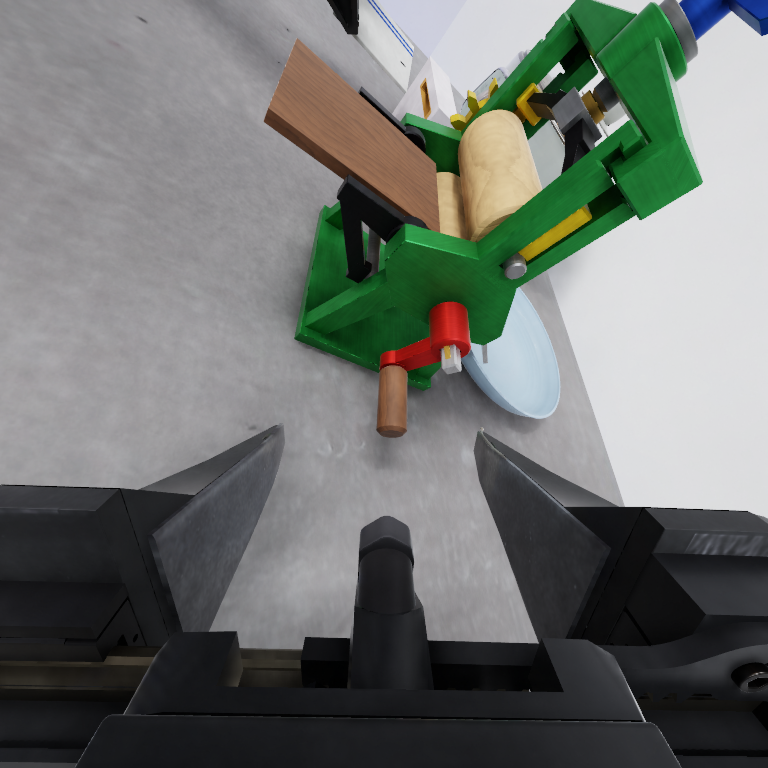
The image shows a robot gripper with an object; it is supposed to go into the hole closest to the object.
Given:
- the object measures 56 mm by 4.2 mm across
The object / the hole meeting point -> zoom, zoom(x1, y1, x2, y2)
zoom(330, 0, 500, 170)
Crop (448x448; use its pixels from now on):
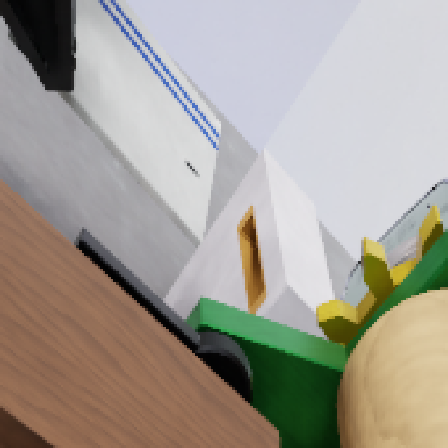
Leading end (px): (209, 187)
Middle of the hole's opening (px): (251, 259)
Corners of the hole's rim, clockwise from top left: (252, 213), (264, 289), (250, 308), (239, 232)
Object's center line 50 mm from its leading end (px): (121, 80)
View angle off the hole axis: 70°
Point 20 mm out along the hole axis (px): (216, 224)
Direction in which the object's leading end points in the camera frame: [0.73, 0.17, 0.66]
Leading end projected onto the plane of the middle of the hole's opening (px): (248, 228)

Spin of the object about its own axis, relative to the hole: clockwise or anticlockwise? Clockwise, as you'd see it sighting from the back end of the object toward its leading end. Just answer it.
Clockwise

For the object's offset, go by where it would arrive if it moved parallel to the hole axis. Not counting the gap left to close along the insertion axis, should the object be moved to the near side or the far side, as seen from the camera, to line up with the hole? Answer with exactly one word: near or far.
near

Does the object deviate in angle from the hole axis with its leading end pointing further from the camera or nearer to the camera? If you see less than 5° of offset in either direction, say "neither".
Further

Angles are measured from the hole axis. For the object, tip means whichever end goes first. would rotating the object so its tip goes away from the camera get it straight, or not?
no

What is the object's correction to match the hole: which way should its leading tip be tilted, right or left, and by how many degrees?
Right, 4 degrees
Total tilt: 7°
